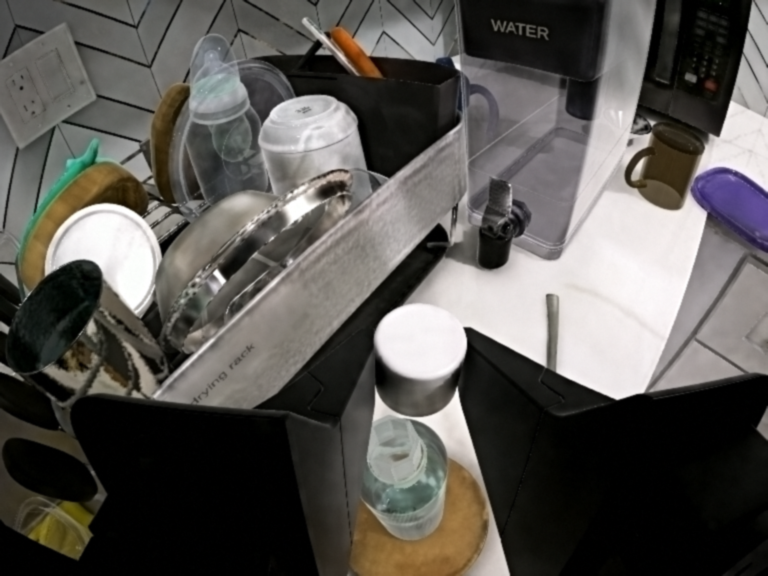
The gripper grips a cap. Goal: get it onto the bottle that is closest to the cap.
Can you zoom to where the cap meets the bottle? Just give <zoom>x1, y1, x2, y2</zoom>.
<zoom>320, 270, 560, 510</zoom>
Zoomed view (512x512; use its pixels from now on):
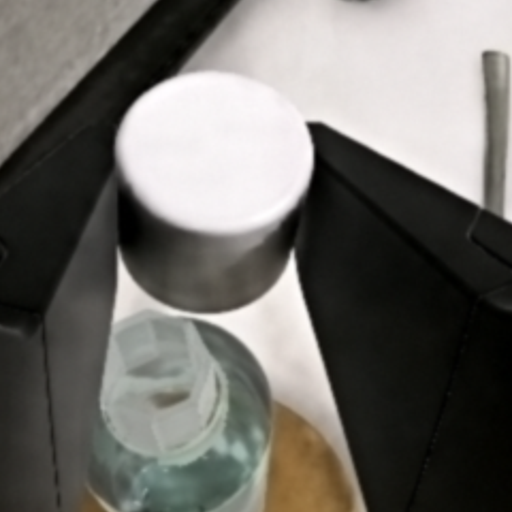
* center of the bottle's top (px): (149, 365)
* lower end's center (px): (205, 236)
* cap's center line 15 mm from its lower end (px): (212, 173)
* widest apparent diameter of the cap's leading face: 174 px
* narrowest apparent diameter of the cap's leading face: 150 px
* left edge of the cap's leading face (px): (118, 247)
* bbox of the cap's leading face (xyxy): [117, 164, 291, 315]
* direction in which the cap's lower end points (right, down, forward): [0.01, 0.68, 0.73]
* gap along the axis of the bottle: 16.1 mm
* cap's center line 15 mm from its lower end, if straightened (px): (199, 175)
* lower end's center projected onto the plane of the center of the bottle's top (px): (210, 286)
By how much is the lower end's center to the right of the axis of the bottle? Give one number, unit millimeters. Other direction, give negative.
10.7
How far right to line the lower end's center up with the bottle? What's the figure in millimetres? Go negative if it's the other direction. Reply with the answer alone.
-10.7
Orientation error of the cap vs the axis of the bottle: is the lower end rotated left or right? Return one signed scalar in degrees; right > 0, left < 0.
-6
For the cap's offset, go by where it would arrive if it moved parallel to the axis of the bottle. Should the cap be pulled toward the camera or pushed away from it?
pulled
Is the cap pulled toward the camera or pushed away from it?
pushed
